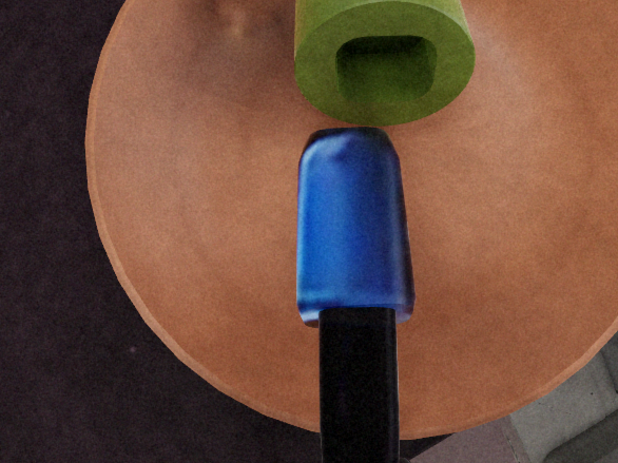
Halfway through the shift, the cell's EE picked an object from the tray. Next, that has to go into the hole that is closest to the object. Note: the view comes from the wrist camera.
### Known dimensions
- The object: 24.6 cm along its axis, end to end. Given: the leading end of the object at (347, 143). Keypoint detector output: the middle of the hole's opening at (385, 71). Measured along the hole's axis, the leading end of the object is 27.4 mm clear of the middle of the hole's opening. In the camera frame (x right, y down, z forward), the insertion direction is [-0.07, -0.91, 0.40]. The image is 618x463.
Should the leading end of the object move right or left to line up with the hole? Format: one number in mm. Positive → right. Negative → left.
11.8
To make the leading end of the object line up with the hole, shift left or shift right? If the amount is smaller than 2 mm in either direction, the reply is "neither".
right
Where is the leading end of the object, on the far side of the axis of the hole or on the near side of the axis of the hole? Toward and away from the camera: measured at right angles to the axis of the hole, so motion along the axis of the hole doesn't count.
near side
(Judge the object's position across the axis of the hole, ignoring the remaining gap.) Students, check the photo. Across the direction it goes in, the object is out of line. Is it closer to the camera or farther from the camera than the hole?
Closer
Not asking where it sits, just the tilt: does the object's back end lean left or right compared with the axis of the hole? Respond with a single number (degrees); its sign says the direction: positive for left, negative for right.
1
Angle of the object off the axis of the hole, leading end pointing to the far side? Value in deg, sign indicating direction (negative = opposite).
-6
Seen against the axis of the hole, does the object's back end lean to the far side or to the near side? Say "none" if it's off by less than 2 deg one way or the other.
far side
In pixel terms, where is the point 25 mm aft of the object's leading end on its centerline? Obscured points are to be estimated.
(352, 237)
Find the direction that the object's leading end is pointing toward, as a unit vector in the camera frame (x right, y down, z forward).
[-0.06, -0.95, 0.30]
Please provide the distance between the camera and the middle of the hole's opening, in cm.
15.1 cm
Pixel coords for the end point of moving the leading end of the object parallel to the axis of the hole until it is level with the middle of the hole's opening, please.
(342, 65)
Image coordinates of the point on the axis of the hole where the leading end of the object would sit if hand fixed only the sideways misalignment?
(395, 147)
